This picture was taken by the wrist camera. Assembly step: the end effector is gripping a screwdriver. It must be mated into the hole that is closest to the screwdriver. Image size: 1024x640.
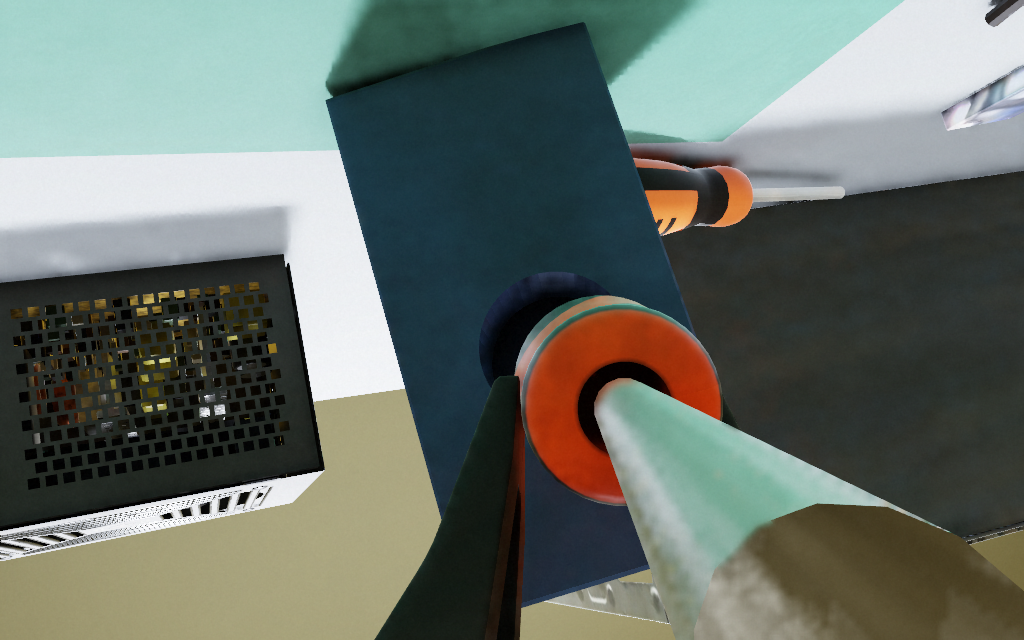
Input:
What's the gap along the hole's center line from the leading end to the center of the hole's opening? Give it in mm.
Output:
Unclear from nearly end-on: probably 0 to 16 mm. A look from the side would settle it.

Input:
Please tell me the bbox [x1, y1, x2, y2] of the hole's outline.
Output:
[479, 272, 631, 422]

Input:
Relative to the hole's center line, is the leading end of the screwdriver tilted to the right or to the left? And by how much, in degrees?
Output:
1 degree left

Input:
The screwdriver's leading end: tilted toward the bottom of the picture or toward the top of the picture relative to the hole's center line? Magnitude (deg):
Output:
9 degrees up

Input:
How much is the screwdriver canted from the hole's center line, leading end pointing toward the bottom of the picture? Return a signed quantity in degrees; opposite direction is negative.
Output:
-9

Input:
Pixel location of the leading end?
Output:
(593, 374)

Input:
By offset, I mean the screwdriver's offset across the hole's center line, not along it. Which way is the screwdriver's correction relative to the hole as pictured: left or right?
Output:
Left

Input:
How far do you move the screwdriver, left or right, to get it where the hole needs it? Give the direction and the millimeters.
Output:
8.9 mm left

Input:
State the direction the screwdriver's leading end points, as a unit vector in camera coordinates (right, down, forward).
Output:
[0.07, 0.03, 1.00]

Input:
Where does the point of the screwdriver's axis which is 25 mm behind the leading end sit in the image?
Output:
(596, 377)

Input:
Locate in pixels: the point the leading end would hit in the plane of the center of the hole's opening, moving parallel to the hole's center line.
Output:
(593, 375)

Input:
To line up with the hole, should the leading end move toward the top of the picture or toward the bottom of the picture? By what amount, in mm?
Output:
7.1 mm up

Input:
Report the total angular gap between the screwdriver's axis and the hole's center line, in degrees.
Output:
9
